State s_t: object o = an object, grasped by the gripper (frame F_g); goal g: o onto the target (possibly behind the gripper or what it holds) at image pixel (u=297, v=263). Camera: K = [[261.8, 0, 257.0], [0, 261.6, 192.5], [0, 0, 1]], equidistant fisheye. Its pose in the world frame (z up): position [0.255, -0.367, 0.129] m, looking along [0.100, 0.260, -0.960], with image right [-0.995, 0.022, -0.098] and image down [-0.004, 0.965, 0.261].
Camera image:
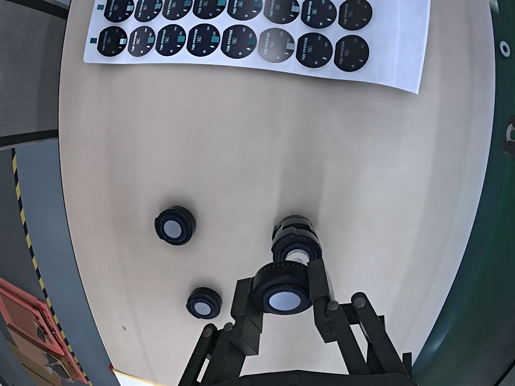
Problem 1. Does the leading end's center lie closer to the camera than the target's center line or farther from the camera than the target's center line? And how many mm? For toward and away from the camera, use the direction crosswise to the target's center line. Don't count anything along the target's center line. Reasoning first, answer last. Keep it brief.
Leading end at (283, 282), target at (297, 263)
Gap along the axis ≈ 27.2 mm
Pushed straight on, it lands at (283, 254)
Its miss has a component of 8.9 px closer to the camera
Scale that way ≈ 1.51 px/mm
Offset = 8.9 / 1.51 = 5.9 mm
Answer: closer, 5.9 mm
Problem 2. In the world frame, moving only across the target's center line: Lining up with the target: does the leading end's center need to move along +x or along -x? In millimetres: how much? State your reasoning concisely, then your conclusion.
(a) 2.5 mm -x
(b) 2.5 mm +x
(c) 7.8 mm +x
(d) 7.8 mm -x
Move right ≈ 7.4 mm, along [-1.00, -0.06, 0.00]
Move farther from the camera ≈ 5.9 mm, along [-0.06, 1.00, 0.00]
x: 7.4 × -1.0 + 5.9 × -0.06 = -7.8 mm
Answer: d
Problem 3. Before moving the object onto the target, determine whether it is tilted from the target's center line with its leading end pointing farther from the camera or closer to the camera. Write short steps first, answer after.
If it were straight, the object would be seen about 35° from end-on
It's seen about 49° from end-on
Its rear end leans 49 - 35 = 14° farther from the camera, so its leading end points closer to the camera
Answer: closer
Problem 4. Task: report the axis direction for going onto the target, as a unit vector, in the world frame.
[0.00, 0.00, -1.00]
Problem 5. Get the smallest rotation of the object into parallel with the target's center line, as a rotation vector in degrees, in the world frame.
[14, 1, 0]
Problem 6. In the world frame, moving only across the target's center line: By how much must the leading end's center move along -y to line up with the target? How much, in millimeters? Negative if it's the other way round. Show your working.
Move right ≈ 7.4 mm, along [-1.00, -0.06, 0.00]
Move farther from the camera ≈ 5.9 mm, along [-0.06, 1.00, 0.00]
y: 7.4 × -0.06 + 5.9 × 1.0 = 5.5 mm
Answer: -5.5
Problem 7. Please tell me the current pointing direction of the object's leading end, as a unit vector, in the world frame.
[0.01, -0.25, -0.97]
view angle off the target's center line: 31°
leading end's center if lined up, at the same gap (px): (299, 291)
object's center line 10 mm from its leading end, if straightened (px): (282, 294)
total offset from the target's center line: 9.5 mm
